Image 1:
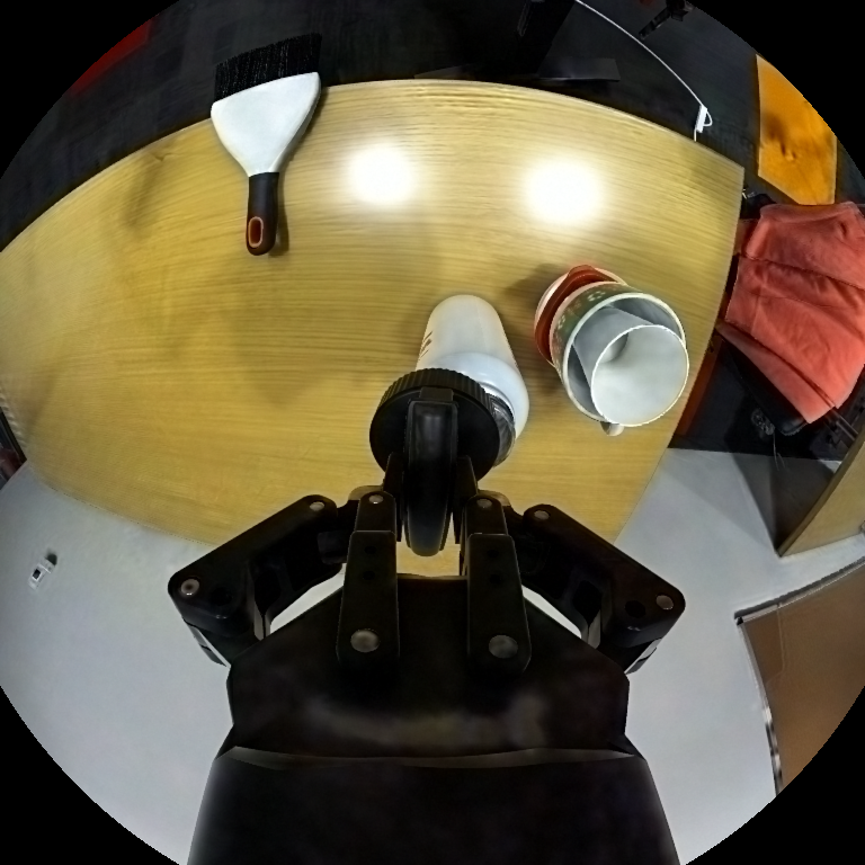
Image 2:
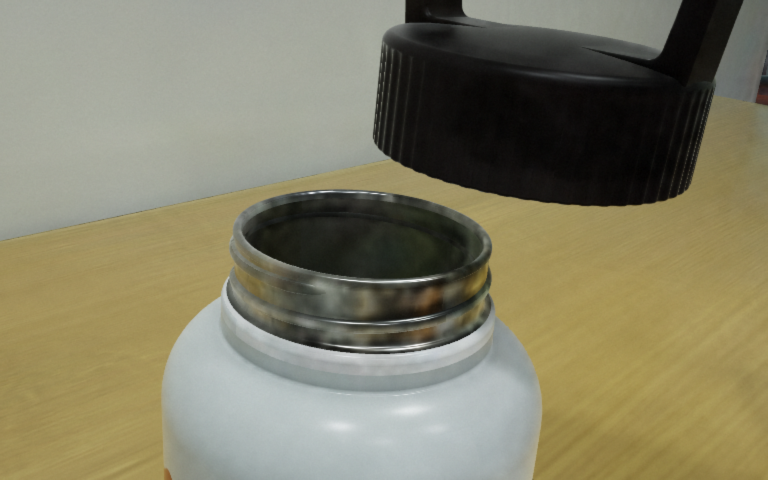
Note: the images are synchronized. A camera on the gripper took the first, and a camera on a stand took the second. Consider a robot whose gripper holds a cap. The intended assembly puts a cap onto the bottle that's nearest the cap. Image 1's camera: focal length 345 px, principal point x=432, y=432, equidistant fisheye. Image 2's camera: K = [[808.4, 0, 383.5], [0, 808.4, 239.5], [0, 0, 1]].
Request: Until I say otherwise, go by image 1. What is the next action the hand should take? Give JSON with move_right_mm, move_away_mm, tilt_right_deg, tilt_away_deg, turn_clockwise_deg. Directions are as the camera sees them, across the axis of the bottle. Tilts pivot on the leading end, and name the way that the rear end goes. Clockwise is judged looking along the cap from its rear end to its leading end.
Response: {"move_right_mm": 21.1, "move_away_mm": 26.9, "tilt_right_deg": 0, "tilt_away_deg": 1, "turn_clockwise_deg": 0}
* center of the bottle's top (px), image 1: x=471, y=440
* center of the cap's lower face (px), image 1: x=436, y=422
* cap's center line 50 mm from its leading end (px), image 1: x=429, y=481
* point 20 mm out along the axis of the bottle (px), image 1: x=471, y=460
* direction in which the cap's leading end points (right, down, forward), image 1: [0.07, -0.56, 0.83]
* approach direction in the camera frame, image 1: [0.07, -0.57, 0.82]
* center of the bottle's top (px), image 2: x=364, y=228
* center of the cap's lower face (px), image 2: x=527, y=154
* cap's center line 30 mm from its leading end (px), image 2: x=552, y=13
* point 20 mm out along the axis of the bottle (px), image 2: x=371, y=142
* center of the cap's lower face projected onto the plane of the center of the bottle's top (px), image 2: x=514, y=240
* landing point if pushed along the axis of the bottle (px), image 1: x=438, y=404
